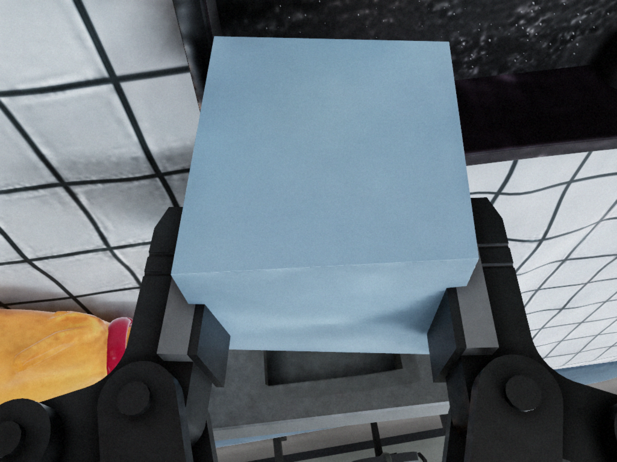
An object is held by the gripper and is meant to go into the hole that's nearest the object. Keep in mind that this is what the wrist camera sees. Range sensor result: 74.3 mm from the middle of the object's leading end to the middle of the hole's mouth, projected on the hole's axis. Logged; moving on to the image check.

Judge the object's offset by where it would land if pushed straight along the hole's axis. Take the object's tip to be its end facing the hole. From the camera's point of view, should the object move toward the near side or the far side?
Toward the far side.

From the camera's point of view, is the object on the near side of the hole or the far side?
The near side.

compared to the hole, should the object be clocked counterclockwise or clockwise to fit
counterclockwise

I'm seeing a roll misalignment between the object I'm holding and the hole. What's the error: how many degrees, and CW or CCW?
8° CW

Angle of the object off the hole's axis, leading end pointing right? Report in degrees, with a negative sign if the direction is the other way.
0

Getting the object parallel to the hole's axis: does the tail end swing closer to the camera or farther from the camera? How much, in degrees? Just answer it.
4° farther

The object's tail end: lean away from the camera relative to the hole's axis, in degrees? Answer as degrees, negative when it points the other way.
-4

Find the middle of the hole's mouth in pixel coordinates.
(325, 312)

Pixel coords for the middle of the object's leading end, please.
(326, 253)

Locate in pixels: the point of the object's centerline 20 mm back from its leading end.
(326, 213)

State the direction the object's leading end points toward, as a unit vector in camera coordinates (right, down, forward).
[0.03, 0.47, 0.88]

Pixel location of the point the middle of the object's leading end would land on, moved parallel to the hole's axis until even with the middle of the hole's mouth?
(324, 348)

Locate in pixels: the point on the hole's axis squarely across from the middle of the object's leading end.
(328, 206)
